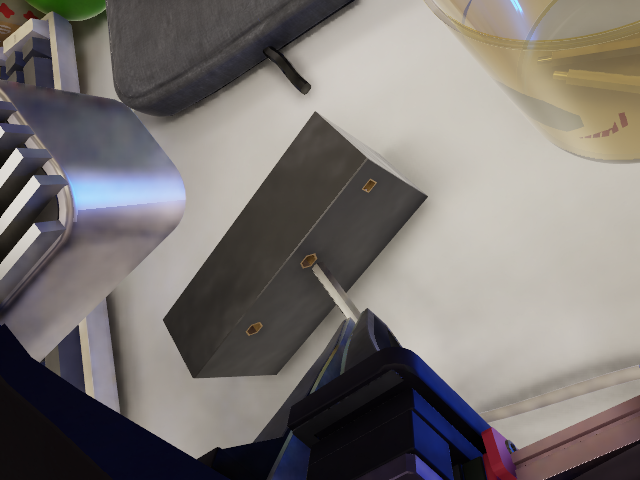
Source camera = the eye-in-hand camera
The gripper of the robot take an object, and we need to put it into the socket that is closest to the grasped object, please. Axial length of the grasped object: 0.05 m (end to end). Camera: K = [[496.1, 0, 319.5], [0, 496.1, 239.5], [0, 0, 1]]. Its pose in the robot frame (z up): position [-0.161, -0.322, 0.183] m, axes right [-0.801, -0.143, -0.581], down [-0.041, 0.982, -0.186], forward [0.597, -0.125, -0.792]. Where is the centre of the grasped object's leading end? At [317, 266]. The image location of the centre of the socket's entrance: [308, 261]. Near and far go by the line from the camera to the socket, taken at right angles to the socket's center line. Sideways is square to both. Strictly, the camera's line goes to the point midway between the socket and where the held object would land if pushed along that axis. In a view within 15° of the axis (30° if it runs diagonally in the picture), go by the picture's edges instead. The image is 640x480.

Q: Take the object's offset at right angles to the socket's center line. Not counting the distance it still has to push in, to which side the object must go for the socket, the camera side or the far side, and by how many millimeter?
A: To the camera side, 2.8 mm.
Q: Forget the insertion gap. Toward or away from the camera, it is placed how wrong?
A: Too far away from the camera
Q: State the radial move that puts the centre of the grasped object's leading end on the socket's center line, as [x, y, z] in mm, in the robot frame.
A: [0.1, 0.1, 3.1]
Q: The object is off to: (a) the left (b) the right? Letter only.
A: b
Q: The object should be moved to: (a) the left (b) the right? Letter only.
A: a
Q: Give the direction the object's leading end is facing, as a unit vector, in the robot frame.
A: [0.76, -0.65, -0.01]
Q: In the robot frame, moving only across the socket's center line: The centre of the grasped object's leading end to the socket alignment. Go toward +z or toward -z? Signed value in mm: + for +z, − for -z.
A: 3.1
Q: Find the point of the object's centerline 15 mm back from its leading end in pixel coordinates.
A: [339, 296]
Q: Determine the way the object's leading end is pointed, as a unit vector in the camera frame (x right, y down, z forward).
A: [-0.51, -0.67, 0.54]
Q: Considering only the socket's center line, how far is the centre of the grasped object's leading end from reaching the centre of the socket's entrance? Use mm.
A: 2.6 mm
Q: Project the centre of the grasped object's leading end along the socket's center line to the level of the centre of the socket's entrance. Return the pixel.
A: [314, 262]
